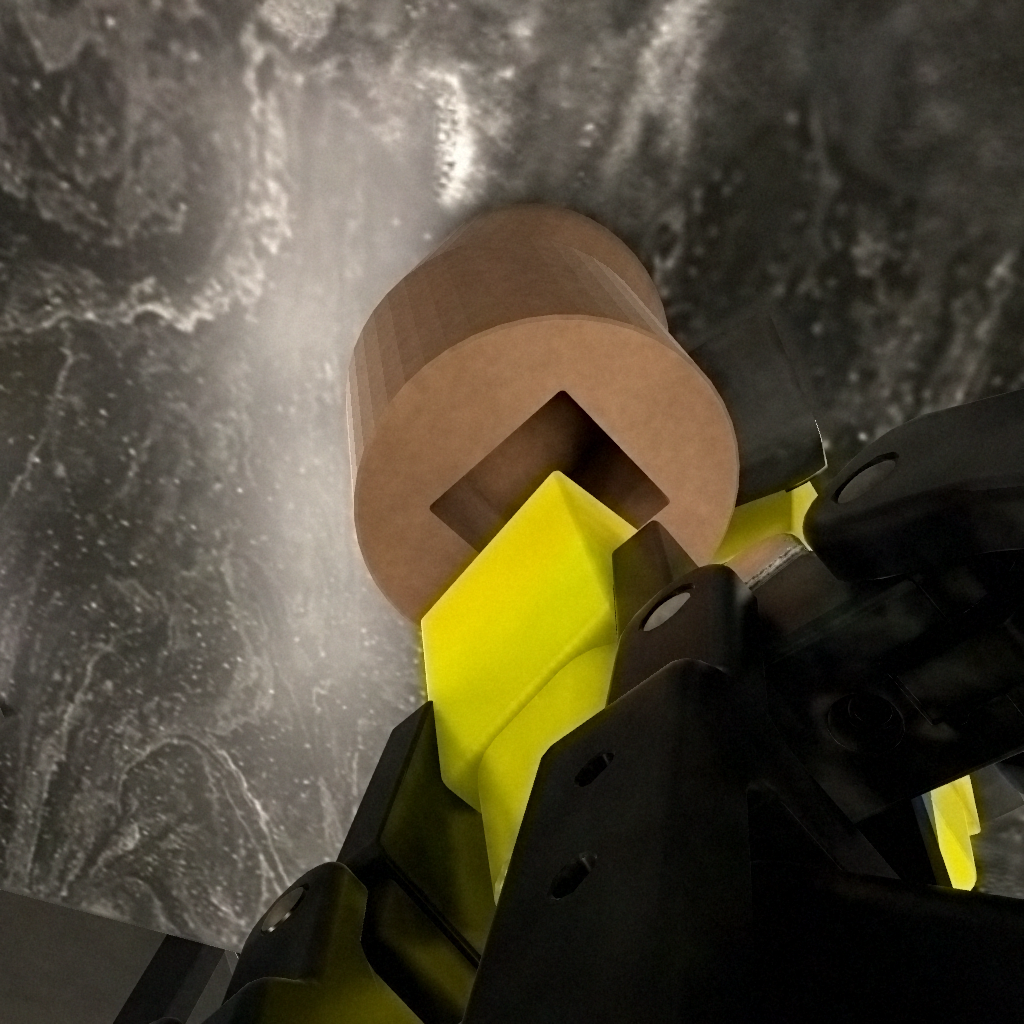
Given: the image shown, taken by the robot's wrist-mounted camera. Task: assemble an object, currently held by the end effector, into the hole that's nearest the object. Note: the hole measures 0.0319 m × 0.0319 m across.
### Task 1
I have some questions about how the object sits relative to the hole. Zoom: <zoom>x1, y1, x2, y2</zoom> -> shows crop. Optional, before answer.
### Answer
<zoom>260, 100, 810, 650</zoom>
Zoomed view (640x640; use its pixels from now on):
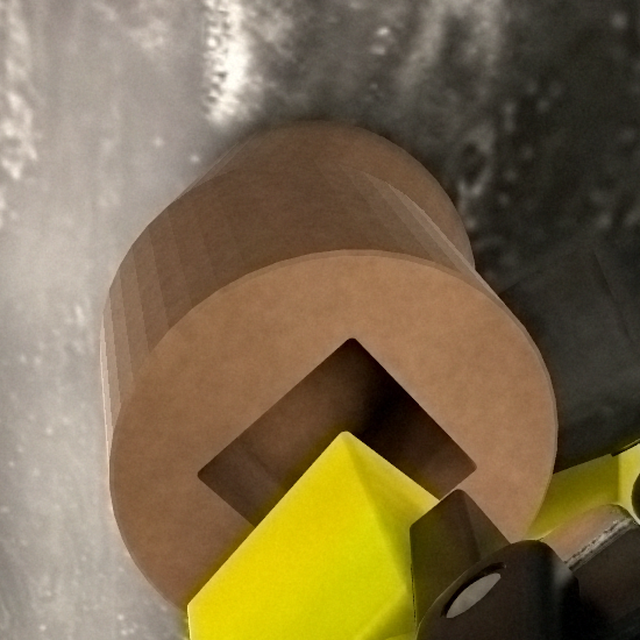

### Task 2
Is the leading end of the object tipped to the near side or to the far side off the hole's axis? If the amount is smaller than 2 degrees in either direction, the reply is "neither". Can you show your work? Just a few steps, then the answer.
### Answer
If it were straight, the object would be seen about 37° from end-on
It's seen about 32° from end-on
Its tail end leans 37 - 32 = 5° to the near side, so its leading end points to the far side
Answer: far side

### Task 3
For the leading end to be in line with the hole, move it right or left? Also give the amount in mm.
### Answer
3.9 mm right

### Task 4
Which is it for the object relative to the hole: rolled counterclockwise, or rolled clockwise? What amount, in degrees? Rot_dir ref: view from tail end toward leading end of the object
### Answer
7 degrees counterclockwise

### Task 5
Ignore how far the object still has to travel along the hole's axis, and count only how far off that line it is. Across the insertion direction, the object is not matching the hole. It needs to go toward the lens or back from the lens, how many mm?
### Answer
Back from the lens, 5.1 mm.

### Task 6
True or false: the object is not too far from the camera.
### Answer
True

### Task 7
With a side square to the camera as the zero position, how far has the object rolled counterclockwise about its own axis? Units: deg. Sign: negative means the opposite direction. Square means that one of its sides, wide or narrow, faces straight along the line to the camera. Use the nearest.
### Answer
32
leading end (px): (354, 583)
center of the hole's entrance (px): (339, 470)
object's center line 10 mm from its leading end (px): (368, 625)
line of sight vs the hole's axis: 31 degrees
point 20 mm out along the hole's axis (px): (368, 539)
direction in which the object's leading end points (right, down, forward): [-0.13, -0.42, 0.90]

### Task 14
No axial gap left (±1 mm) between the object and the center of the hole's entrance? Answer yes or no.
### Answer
no
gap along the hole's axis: 35.5 mm
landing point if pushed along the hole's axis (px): (305, 453)
